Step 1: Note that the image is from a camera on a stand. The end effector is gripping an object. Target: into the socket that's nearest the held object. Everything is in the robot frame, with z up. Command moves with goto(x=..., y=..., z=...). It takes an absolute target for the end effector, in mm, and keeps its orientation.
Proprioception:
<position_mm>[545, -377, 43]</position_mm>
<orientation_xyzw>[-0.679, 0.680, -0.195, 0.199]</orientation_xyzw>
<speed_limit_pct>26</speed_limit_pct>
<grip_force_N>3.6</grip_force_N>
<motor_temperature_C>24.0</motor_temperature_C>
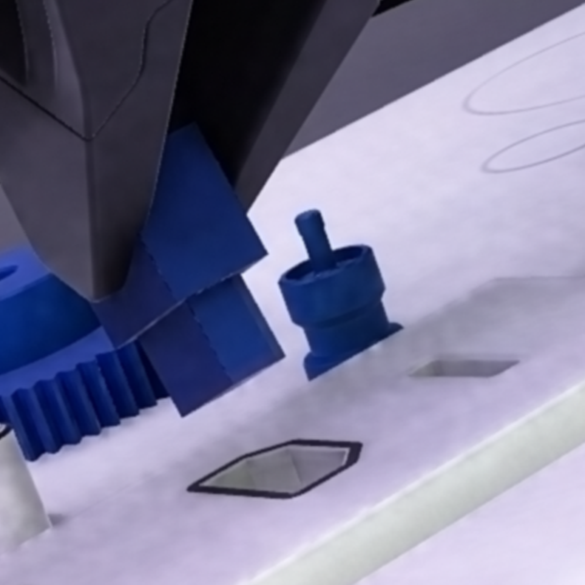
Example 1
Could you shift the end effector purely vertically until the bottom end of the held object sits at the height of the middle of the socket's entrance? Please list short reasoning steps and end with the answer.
Now at [545, -377, 43]
Move by [0, 0, -12]
x: 545 + 0 = 545
y: -377 + 0 = -377
z: 43 - 12 = 31
Answer: goto(x=545, y=-377, z=31)

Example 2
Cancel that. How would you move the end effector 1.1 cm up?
goto(x=545, y=-377, z=54)
